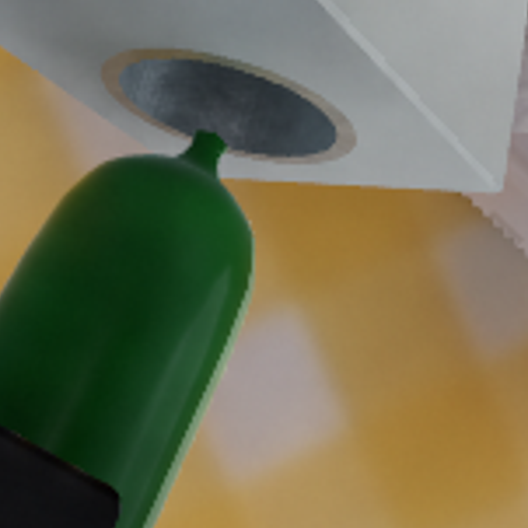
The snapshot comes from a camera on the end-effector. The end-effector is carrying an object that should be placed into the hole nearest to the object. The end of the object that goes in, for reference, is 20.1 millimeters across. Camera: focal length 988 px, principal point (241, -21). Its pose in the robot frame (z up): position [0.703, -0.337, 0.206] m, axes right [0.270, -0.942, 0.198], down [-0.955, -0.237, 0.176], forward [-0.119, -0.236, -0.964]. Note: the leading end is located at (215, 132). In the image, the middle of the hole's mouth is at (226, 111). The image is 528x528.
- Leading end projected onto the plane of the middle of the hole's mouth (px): (218, 121)

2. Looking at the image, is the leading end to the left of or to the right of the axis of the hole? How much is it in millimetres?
0 mm
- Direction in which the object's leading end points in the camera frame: [0.42, -0.78, 0.47]
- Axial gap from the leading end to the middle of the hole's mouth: 1 mm

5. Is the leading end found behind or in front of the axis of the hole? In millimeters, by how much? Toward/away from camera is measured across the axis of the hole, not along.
Behind, 4 mm

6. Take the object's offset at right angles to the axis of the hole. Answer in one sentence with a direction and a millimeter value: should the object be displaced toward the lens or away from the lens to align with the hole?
It should be displaced 4 mm toward the lens.

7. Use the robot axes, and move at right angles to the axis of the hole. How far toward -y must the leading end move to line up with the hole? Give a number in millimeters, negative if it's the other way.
0

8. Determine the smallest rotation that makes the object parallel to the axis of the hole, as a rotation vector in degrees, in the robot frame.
[6, 1, 9]

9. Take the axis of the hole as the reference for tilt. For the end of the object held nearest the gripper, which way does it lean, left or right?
left

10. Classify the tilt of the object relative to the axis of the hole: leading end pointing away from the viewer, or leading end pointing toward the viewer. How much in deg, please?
Away, 1 deg
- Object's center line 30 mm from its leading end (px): (66, 421)
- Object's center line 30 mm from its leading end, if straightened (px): (123, 445)

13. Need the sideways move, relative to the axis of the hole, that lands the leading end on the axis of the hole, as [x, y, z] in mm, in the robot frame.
[2.1, 0.3, 3.1]
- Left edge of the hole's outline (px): (118, 79)
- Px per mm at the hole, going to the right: 10.1
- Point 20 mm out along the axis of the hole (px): (167, 313)
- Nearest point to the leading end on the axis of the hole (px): (223, 121)
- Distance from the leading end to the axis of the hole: 4 mm
